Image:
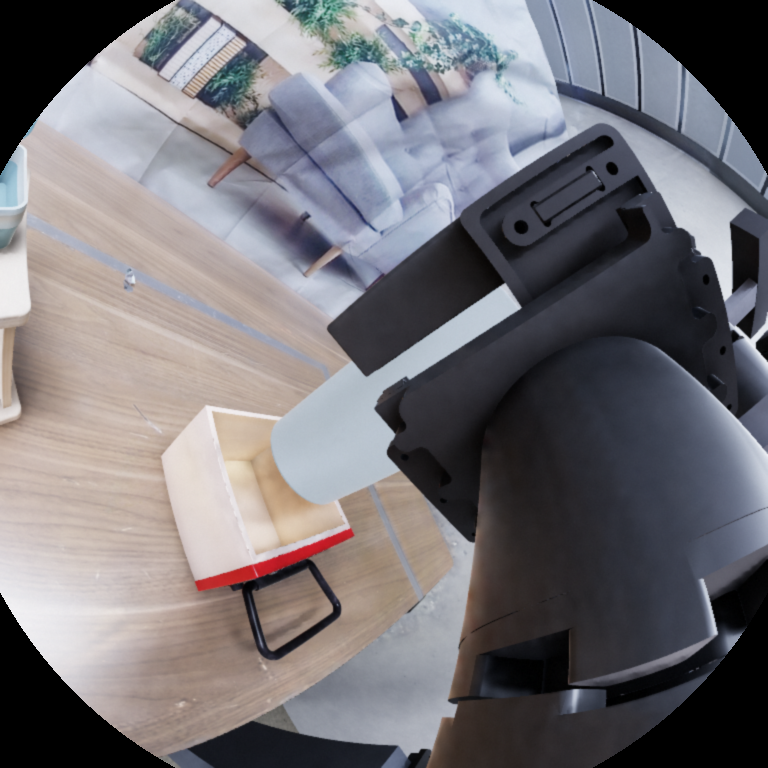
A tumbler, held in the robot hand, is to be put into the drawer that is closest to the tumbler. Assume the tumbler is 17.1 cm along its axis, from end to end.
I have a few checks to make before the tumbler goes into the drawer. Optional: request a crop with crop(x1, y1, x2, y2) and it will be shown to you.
crop(200, 350, 500, 650)
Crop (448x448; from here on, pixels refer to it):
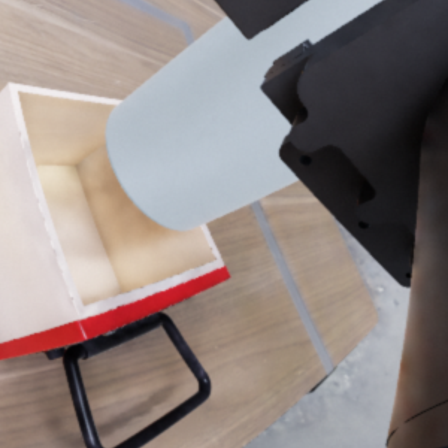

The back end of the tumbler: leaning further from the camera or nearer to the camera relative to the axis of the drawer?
further

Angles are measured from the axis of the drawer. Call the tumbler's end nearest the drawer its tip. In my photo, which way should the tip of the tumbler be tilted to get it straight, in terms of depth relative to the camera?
Away from the camera

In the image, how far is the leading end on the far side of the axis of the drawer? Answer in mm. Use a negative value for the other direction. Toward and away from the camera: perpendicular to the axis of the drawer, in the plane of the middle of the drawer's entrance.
+5.3

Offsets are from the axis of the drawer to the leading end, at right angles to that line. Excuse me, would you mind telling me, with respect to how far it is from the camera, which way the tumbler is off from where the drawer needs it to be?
Too far from the camera
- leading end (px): (157, 165)
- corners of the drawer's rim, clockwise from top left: (17, 89), (152, 109), (216, 260), (82, 307)
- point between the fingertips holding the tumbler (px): (399, 29)
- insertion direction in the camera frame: [-0.80, 0.54, 0.26]
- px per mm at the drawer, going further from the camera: 1.2
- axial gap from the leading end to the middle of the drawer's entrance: 23.1 mm
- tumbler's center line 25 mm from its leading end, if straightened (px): (193, 143)
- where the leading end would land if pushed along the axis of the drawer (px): (128, 183)
